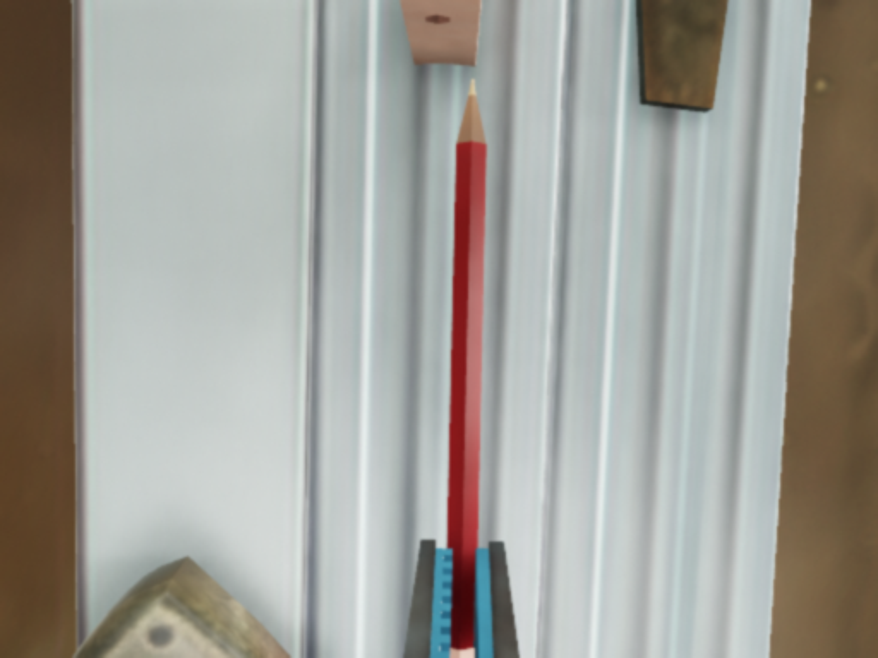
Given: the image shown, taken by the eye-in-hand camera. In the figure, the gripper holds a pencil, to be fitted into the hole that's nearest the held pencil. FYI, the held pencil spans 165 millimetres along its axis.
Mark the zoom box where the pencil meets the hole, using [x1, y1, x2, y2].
[360, 0, 590, 230]
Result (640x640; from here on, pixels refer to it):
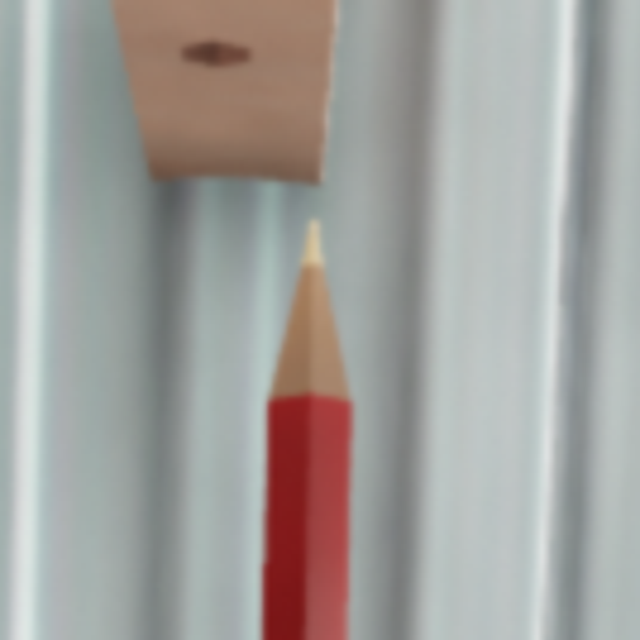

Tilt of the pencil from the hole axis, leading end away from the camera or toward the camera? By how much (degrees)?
7 degrees away

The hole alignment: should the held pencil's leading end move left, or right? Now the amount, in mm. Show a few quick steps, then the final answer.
Leading end at [313, 221], hole at [216, 54]
Gap along the axis ≈ 13.6 mm
Pushed straight in, it lands at [319, 55]
Its miss has a component of 103.7 px right
Scale that way ≈ 11.82 px/mm
Offset = 103.7 / 11.82 = 8.8 mm
Answer: 8.8 mm left

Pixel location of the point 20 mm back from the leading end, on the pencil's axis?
[308, 454]

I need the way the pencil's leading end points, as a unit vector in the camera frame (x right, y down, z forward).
[0.02, -1.00, 0.03]

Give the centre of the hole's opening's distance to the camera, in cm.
18.6 cm

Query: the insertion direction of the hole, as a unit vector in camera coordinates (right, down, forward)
[0.04, -0.99, -0.09]
